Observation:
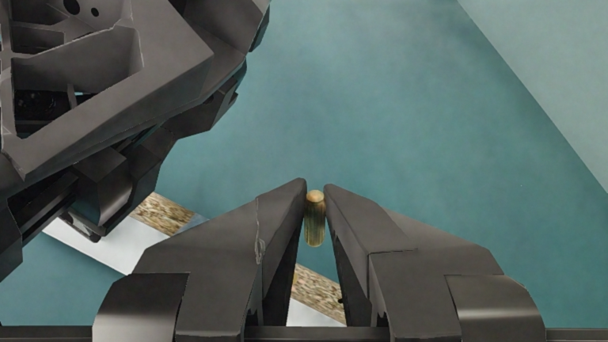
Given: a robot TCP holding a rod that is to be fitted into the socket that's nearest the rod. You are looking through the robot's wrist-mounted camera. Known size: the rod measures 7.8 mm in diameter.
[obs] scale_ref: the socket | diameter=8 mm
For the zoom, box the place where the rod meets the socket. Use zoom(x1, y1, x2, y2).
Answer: zoom(230, 150, 390, 310)
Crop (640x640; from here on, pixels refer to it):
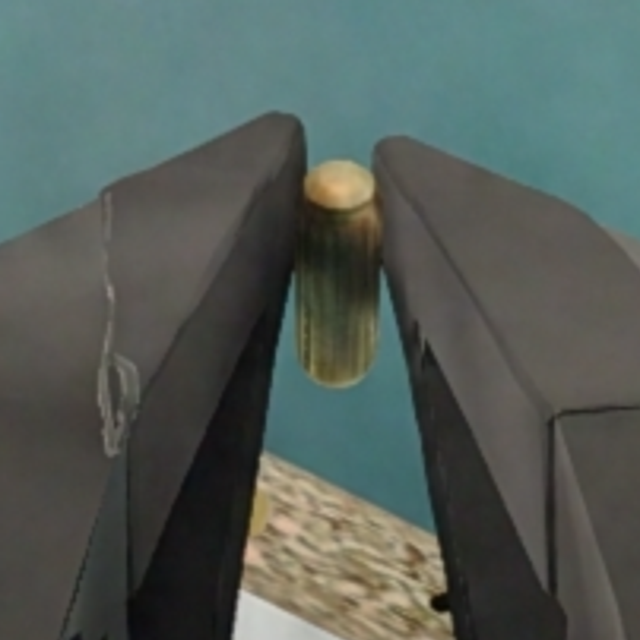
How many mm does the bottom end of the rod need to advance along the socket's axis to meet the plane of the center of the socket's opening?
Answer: 20.0 mm
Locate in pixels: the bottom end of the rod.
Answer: (336, 364)
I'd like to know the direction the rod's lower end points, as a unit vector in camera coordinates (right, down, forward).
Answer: [0.01, 0.74, 0.68]
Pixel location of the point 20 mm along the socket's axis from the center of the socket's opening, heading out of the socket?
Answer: (268, 397)
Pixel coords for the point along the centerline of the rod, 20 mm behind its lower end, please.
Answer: (338, 220)
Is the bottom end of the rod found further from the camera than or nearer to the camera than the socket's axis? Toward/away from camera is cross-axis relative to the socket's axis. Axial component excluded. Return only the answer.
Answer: Further
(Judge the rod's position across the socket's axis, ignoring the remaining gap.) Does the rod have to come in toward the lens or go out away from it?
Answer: in
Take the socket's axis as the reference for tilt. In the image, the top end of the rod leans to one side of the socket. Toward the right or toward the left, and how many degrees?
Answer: Toward the left, 12.8°
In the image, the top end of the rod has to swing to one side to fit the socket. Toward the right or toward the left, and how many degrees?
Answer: Toward the right, 12.8°
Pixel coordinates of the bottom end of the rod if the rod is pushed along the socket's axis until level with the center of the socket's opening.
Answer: (293, 473)
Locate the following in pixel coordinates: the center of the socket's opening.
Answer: (229, 506)
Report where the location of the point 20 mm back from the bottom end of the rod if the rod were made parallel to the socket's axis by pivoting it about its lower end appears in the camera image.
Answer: (387, 235)
